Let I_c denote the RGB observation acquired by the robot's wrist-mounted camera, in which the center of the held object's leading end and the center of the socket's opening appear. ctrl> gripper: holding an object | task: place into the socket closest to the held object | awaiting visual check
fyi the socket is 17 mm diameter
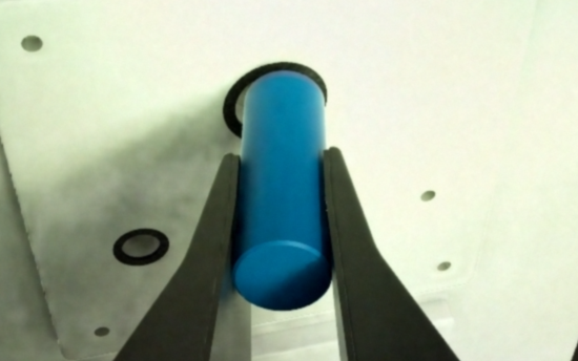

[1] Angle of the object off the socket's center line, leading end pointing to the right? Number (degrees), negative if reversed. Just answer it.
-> 11
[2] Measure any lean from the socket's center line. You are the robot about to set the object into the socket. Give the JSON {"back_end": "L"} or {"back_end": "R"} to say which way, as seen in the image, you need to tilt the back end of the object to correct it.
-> {"back_end": "R"}
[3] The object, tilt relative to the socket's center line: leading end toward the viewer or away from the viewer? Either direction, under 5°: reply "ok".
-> Away
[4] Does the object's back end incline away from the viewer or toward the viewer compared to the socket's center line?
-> Toward
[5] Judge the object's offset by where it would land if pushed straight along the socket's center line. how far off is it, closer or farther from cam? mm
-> closer, 5.9 mm
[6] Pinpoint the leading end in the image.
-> (284, 102)
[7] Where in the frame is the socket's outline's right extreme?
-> (314, 90)
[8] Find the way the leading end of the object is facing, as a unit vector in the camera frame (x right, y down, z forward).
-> [0.00, -0.63, 0.78]
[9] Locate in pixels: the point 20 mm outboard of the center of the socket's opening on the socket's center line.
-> (298, 170)
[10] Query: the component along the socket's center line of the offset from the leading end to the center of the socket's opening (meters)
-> 0.0067
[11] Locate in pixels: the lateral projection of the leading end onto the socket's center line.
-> (282, 125)
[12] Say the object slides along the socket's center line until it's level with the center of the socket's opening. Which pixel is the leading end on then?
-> (277, 81)
